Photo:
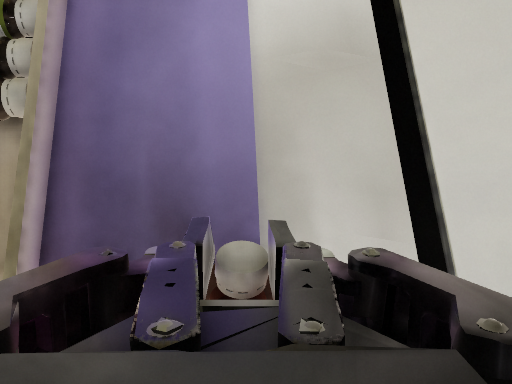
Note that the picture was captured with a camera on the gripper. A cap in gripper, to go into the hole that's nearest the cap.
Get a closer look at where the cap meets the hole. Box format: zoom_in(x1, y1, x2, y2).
zoom_in(190, 230, 300, 340)
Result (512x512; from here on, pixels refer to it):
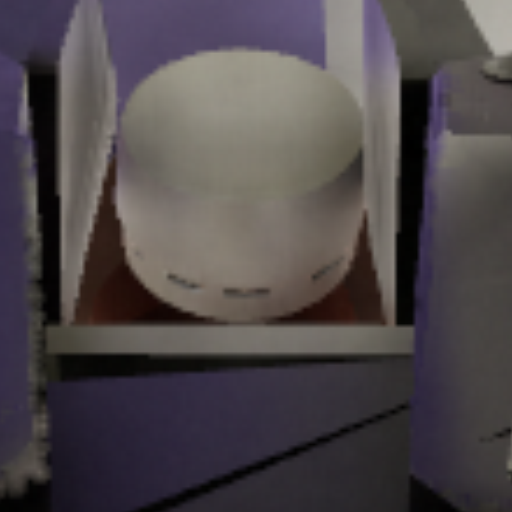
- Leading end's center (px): (239, 239)
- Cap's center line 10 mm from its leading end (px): (242, 152)
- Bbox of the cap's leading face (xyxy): [123, 164, 355, 322]
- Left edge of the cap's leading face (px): (123, 237)
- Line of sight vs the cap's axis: 48 degrees
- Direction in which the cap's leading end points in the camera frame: [-0.04, 0.86, 0.51]
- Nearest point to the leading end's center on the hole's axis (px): (224, 298)
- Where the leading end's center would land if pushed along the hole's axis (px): (239, 261)
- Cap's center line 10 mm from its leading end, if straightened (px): (242, 154)

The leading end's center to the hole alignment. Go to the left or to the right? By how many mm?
Left, 1.3 mm

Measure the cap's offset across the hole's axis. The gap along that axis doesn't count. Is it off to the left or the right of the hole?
right

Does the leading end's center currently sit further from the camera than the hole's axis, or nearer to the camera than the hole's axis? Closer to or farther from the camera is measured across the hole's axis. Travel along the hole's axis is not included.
Further

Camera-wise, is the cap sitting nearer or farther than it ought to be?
farther
